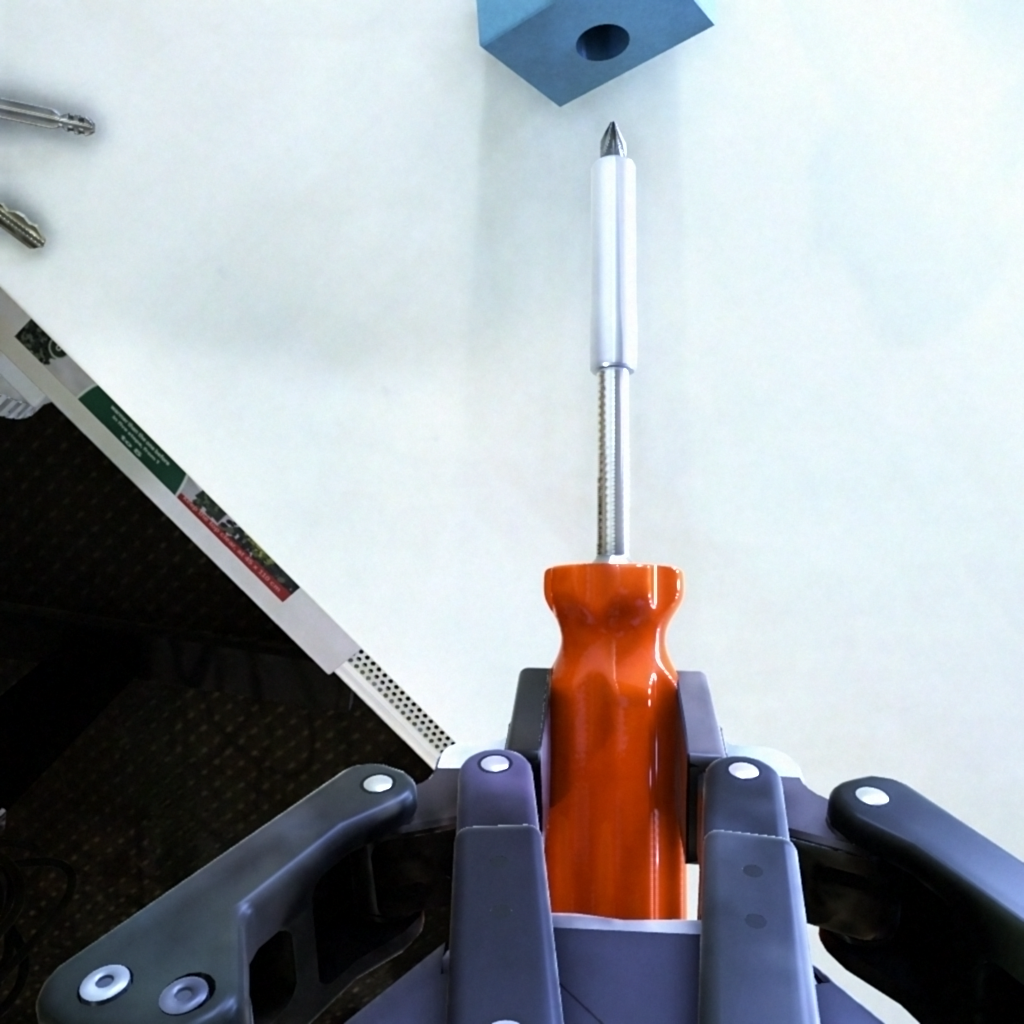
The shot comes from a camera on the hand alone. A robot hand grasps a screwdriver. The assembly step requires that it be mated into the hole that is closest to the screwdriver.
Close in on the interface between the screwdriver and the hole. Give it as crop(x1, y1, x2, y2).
crop(520, 0, 800, 280)
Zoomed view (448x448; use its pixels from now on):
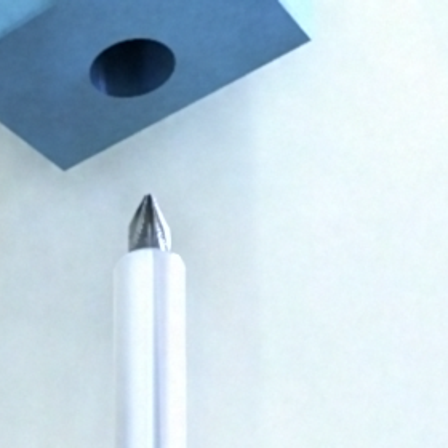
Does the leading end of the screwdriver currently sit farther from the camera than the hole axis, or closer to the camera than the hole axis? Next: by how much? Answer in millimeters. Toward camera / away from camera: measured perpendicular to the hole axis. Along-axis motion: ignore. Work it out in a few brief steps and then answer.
Leading end at (149, 195), hole at (132, 68)
Gap along the axis ≈ 18.1 mm
Pushed straight in, it lands at (138, 81)
Its miss has a component of 13.8 px farther from the camera
Scale that way ≈ 4.58 px/mm
Offset = 13.8 / 4.58 = 3.0 mm
=> 3.0 mm farther
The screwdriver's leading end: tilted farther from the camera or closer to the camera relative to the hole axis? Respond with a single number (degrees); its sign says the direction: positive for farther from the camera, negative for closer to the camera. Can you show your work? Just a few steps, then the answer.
Leading end at (149, 195)
30 mm back along its center line: (148, 391)
If it were straight, that would be at (167, 391)
The difference has a component of 1.4 px closer to the camera
At about 3.13 px/mm, that's 1.4 / 3.13 = 0.4 mm
Its back end leans asin(0.4 / 30) = 1° that way, so its leading end points farther from the camera
=> 1
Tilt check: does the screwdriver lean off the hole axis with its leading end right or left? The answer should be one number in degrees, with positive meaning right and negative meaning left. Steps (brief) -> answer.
Leading end at (149, 195)
30 mm back along its center line: (148, 391)
If it were straight, that would be at (167, 391)
The difference has a component of 18.3 px left
At about 7.18 px/mm, that's 18.3 / 7.18 = 2.5 mm
Its back end leans asin(2.5 / 30) = 5° that way, so its leading end points right
=> 5
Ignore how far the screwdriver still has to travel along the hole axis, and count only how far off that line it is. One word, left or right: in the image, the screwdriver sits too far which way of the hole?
right
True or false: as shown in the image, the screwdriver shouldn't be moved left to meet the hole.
False
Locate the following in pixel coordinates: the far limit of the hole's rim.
(134, 96)
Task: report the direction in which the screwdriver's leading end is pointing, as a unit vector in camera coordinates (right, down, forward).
[0.02, -0.99, 0.15]
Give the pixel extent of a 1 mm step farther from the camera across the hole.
4.6
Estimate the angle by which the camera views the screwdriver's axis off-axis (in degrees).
57
